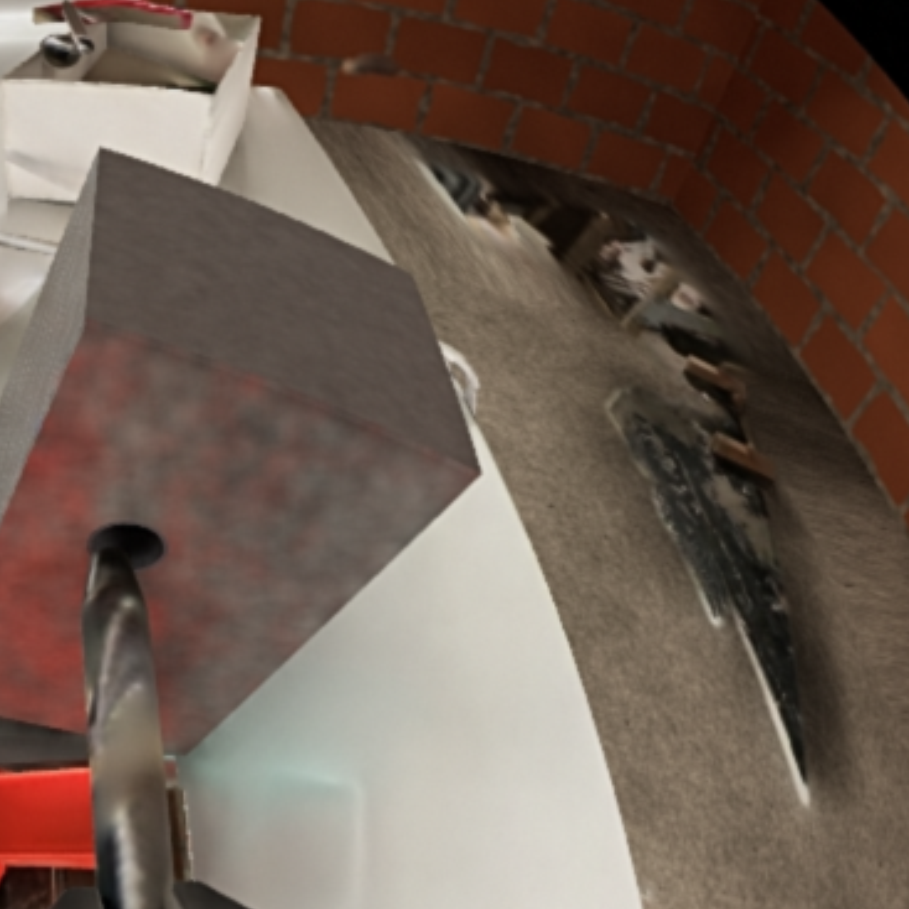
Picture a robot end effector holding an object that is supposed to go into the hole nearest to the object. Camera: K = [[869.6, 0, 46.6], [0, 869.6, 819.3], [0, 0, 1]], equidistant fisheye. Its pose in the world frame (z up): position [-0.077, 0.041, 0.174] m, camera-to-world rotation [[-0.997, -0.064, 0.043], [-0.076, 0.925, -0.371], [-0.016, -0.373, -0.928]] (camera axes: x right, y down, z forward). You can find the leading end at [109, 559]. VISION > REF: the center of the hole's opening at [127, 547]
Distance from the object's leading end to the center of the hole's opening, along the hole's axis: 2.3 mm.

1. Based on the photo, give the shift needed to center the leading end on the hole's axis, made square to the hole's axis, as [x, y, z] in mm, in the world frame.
[-2.7, 0.0, 0.5]
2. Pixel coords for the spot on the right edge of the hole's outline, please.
[163, 549]
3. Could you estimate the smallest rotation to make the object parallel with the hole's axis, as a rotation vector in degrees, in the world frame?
[1, 0, -6]
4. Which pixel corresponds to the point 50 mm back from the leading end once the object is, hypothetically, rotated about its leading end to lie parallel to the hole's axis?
[92, 873]
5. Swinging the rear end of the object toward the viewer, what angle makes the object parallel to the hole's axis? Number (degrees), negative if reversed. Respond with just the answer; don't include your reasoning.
+1
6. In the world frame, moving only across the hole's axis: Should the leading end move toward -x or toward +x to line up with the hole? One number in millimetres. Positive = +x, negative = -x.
-2.7
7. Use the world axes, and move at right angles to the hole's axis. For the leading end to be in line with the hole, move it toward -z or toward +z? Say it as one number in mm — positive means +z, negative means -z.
+0.5
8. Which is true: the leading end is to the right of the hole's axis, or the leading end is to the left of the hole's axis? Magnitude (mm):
Left, 2.7 mm
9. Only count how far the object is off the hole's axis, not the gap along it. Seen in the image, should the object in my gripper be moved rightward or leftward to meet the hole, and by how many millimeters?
Rightward, 2.7 mm
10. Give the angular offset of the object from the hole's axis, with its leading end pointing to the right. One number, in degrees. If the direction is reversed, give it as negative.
-6
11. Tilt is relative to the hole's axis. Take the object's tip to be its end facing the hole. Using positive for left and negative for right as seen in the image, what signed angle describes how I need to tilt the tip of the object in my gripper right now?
-6°
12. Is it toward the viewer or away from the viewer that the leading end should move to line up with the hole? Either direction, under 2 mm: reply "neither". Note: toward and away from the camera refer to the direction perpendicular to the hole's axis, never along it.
neither
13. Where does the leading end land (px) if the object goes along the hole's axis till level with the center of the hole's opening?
[109, 548]
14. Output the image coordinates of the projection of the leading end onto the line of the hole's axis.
[127, 559]
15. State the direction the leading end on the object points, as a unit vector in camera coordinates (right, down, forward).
[-0.03, -0.93, 0.36]
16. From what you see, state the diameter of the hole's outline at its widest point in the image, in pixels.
72 px
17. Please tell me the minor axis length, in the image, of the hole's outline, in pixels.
45 px
